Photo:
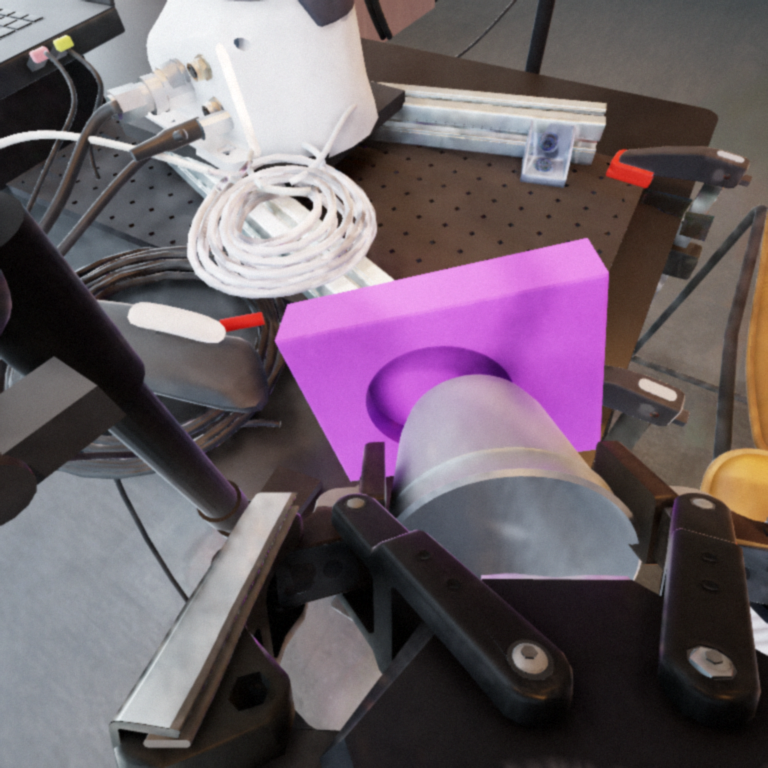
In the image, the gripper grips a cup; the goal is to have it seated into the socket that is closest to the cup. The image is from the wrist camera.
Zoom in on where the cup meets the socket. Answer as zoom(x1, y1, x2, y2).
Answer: zoom(250, 260, 630, 640)
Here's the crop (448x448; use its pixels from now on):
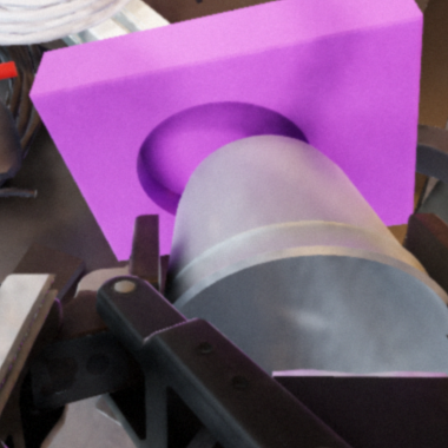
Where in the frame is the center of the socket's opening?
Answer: (223, 170)
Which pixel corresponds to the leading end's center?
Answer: (260, 200)
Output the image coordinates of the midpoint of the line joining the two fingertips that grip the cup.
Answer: (278, 230)
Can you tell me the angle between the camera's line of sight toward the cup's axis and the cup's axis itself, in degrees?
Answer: 36°
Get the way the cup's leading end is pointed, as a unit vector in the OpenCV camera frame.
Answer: [0.01, -0.50, 0.87]
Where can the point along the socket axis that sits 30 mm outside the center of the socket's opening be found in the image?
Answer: (227, 233)
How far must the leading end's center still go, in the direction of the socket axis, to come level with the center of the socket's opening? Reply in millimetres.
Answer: 11.6 mm
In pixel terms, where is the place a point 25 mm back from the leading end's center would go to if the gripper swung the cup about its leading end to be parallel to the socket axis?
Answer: (267, 257)
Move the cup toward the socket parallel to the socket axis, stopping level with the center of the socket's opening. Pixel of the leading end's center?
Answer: (257, 177)
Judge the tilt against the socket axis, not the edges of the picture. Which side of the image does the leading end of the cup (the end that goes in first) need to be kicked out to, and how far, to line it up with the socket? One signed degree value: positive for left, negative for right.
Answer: -4°
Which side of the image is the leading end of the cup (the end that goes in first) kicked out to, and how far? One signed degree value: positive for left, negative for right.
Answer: 4°
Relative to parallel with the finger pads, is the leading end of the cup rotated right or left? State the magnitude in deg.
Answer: 0°
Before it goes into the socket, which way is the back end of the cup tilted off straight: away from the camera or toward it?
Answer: The back end is tilted 13° toward the camera.
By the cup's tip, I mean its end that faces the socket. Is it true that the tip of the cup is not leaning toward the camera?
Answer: Yes
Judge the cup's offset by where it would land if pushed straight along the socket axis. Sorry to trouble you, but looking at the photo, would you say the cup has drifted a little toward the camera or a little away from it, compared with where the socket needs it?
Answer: away
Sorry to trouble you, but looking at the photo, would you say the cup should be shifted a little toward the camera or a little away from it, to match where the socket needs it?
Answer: toward
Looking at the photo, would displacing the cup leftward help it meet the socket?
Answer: Yes
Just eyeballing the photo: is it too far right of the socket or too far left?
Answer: It's too far right.
